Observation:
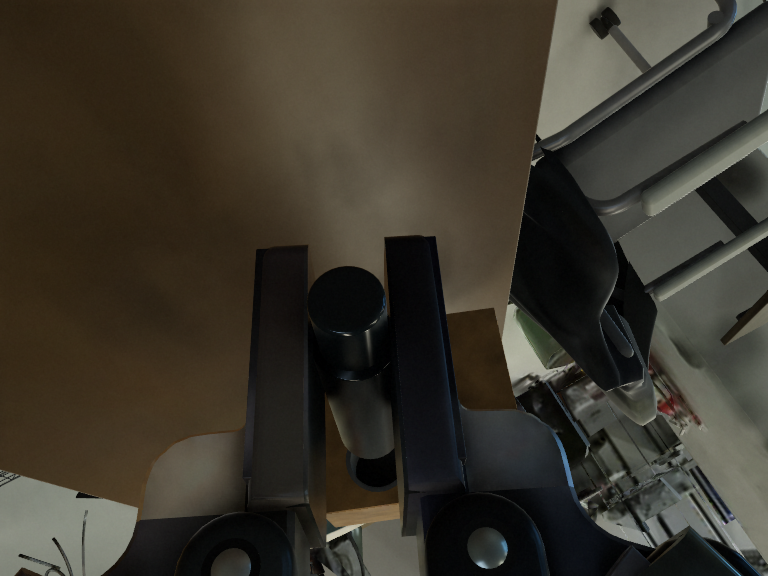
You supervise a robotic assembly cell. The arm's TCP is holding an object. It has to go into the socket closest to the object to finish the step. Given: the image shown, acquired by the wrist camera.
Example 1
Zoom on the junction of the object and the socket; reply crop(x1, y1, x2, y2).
crop(270, 310, 490, 530)
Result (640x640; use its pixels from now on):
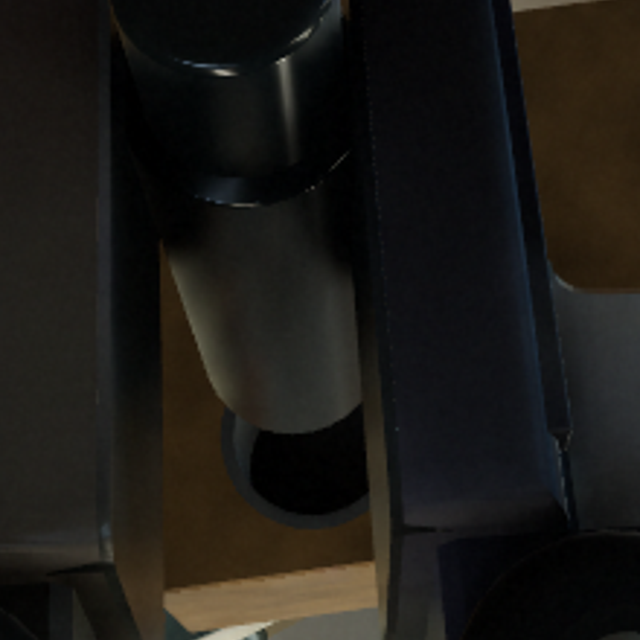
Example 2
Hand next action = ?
Move the object 1 mm left and 2 mm toward the top of the picture. Then push it straight in.
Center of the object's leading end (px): (293, 345)
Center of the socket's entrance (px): (313, 432)
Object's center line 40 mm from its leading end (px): (247, 106)
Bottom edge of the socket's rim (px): (312, 515)
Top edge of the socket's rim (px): (313, 353)
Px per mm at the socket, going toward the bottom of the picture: 12.0
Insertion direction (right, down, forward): [0.06, 0.46, 0.89]
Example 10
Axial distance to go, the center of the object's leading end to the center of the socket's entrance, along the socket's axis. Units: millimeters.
Unclear from nearly end-on: probably 30 to 47 mm. A side view would help.
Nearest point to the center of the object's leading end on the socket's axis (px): (277, 317)
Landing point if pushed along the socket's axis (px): (326, 455)
